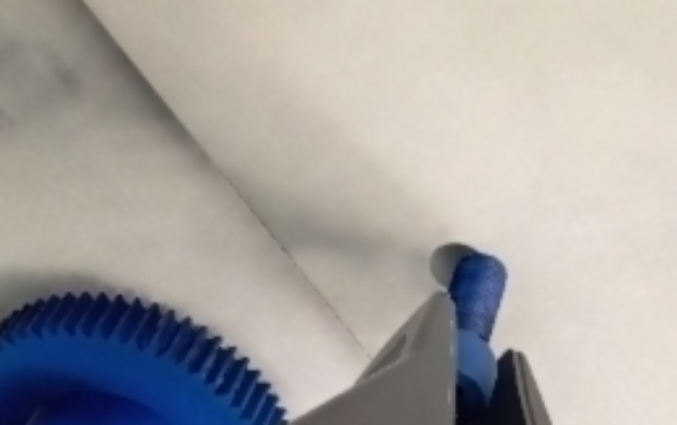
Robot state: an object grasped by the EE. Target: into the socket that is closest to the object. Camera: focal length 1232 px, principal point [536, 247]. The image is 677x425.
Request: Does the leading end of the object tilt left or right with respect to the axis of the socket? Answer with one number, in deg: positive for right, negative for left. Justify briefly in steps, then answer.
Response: Leading end at [481, 273]
10 mm back along its center line: [468, 315]
If it were straight, that would be at [468, 313]
The difference has a component of 0.3 px left
At about 6.88 px/mm, that's 0.3 / 6.88 = 0.0 mm
Its rear end leans asin(0.0 / 10) = 0° that way
So: 0
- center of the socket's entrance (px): [458, 268]
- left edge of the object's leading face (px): [455, 265]
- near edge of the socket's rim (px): [465, 245]
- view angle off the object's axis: 39°
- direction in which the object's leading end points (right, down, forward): [0.16, -0.59, 0.79]
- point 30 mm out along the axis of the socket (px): [413, 400]
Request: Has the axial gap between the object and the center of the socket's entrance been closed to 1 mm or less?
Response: yes
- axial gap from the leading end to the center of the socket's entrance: 0.2 mm
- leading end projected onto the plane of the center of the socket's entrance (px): [481, 272]
